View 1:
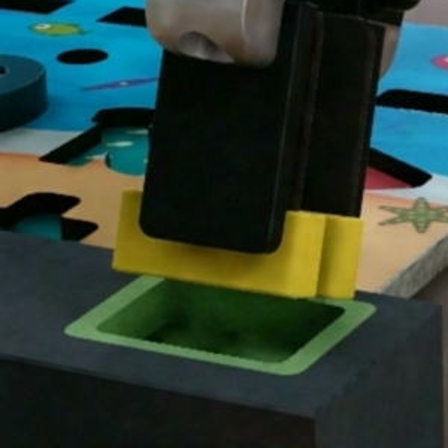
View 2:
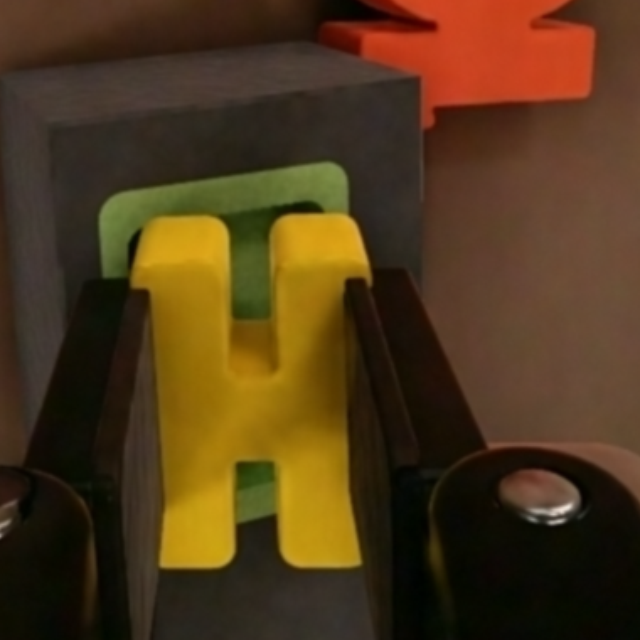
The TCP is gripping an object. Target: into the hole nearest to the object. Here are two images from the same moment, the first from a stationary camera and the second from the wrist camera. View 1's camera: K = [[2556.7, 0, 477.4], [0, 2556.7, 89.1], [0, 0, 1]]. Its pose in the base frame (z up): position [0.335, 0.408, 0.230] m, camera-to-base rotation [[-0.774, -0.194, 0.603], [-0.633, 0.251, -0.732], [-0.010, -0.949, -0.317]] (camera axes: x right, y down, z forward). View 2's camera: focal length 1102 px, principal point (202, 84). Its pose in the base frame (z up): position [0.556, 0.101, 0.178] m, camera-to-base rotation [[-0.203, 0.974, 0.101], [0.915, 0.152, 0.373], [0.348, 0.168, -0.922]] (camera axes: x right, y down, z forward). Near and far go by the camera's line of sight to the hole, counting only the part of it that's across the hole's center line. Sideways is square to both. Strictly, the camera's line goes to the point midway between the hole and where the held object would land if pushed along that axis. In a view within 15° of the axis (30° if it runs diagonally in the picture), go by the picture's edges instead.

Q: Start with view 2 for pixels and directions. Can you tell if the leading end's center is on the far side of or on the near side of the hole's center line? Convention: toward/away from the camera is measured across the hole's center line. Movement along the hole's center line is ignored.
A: near side
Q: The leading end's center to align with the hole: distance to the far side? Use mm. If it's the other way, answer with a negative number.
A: 2
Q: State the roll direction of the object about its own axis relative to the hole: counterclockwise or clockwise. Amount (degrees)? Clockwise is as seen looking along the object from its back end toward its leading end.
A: 1° clockwise
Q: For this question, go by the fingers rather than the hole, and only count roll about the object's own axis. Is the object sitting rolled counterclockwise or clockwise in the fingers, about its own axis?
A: clockwise
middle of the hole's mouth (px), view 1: (221, 319)
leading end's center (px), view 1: (233, 285)
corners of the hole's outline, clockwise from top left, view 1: (90, 330), (167, 276), (350, 308), (280, 365)
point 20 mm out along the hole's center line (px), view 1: (216, 197)
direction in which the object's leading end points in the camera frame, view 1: [-0.13, 0.99, -0.04]
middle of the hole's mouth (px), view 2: (235, 355)
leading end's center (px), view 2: (252, 358)
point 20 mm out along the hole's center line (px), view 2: (315, 439)
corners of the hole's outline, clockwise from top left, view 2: (126, 229), (325, 197), (331, 467), (144, 514)
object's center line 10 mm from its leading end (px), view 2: (253, 406)
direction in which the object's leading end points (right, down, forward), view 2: [0.03, -0.21, 0.98]
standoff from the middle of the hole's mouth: 6 mm
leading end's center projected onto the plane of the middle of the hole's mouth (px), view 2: (231, 337)
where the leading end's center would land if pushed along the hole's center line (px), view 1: (235, 320)
